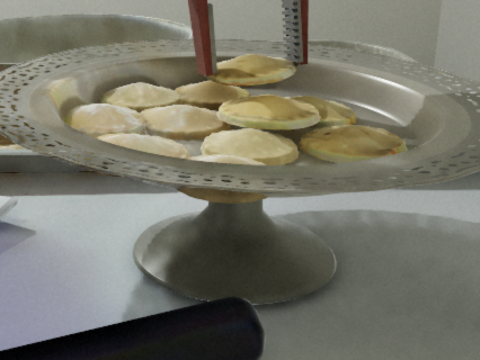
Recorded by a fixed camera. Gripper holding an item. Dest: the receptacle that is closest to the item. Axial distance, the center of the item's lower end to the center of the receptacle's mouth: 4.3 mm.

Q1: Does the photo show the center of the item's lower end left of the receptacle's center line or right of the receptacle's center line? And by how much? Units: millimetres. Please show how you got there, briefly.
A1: Lower end at [251, 72], receptacle at [243, 99]
Gap along the axis ≈ 4.3 mm
Pushed straight in, it lands at [251, 79]
Its miss has a component of 6.7 px right
Scale that way ≈ 1.73 px/mm
Offset = 6.7 / 1.73 = 3.9 mm
Answer: 3.9 mm right
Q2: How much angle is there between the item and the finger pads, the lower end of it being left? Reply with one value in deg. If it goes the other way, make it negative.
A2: 0
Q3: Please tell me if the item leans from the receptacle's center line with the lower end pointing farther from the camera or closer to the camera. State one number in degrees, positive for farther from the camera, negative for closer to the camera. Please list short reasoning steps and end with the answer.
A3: If it were straight, the item would be seen about 76° from end-on
It's seen about 74° from end-on
Its top leans 76 - 74 = 2° closer to the camera, so its lower end points farther from the camera
Answer: 2
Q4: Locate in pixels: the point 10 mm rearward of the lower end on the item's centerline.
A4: [251, 56]
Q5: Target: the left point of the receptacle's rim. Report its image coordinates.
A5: [57, 91]
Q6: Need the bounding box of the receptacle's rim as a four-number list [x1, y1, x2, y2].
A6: [54, 57, 447, 164]
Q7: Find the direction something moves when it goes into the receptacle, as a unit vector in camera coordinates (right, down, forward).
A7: [0.00, 0.95, 0.31]
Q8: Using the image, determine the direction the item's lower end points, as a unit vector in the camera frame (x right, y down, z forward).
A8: [0.07, 0.94, 0.33]
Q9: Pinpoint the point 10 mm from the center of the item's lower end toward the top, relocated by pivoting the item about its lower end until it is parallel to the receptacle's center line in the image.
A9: [252, 56]
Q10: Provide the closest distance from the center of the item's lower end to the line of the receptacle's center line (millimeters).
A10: 45.9
